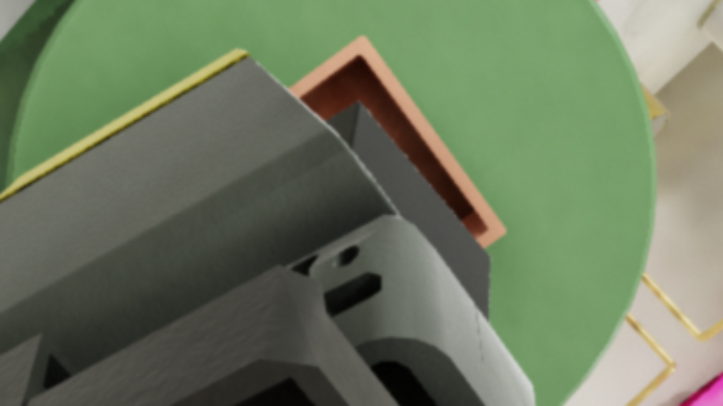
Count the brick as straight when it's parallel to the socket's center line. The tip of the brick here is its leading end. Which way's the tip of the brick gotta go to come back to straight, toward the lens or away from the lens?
Away
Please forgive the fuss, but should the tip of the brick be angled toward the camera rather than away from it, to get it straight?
No
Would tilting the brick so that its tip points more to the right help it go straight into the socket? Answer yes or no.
no
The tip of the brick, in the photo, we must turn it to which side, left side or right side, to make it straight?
left
